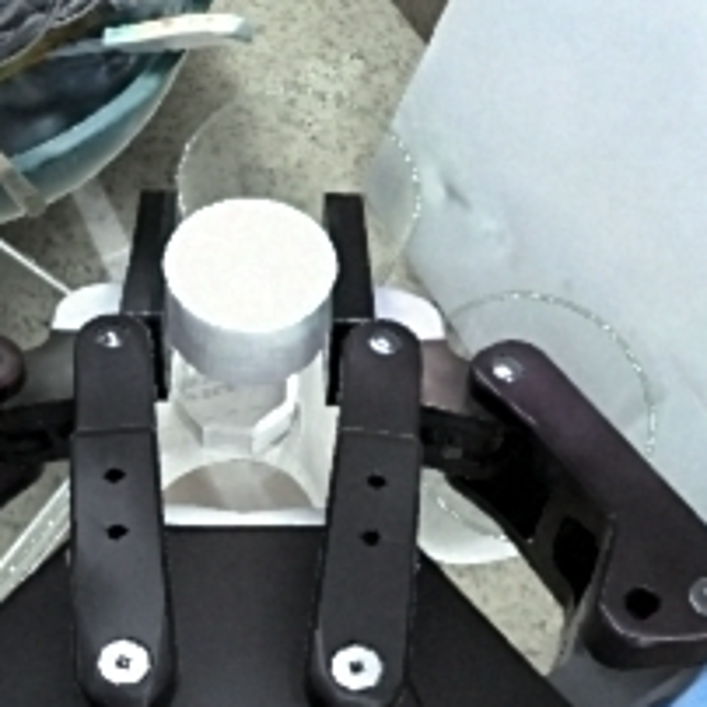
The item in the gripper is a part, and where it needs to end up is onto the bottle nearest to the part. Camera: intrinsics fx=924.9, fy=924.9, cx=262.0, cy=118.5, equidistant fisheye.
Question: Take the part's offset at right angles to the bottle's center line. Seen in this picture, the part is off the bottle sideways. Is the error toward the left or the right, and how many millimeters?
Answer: Toward the right, 1.8 mm
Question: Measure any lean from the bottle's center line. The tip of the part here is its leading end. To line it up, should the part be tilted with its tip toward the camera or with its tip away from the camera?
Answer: Tilt it 11° with its tip away from the camera.
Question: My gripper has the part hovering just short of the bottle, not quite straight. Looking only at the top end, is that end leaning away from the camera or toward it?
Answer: Away from the camera.
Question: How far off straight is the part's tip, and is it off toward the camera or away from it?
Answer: 11°, toward the camera
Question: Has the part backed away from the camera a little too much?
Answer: Yes
